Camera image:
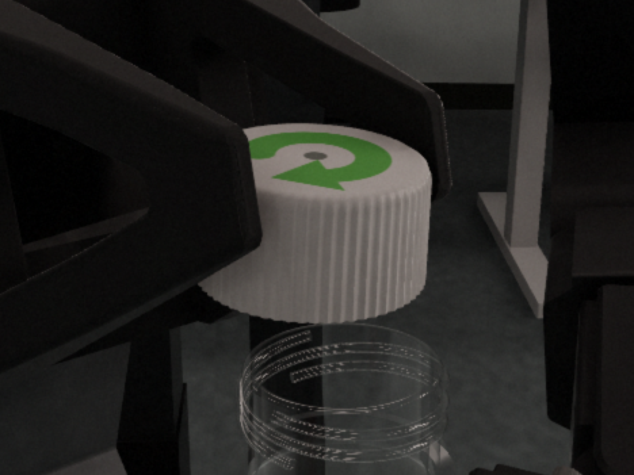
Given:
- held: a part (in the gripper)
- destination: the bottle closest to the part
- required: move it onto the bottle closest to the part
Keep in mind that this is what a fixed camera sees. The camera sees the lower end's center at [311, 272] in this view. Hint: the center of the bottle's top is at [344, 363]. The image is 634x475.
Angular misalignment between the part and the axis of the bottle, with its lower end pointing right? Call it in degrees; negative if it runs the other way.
-2

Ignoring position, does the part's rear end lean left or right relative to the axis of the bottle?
right

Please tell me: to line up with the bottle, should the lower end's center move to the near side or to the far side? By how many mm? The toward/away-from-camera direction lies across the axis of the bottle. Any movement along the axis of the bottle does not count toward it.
near side, 7.7 mm

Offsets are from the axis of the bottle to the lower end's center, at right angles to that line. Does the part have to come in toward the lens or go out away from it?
in

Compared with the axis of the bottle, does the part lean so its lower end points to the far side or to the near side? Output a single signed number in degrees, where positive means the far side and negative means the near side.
1

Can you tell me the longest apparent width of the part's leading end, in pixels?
231 px

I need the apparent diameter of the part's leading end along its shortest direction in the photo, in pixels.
94 px

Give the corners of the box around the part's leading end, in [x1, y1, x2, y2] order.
[195, 229, 425, 323]

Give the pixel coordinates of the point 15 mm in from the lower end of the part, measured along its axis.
[315, 170]

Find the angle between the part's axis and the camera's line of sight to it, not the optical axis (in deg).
66°

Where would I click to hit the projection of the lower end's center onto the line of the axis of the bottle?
[345, 295]

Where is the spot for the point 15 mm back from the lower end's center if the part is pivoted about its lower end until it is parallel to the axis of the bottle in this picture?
[312, 169]

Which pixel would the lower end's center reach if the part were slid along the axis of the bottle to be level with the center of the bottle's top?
[311, 338]
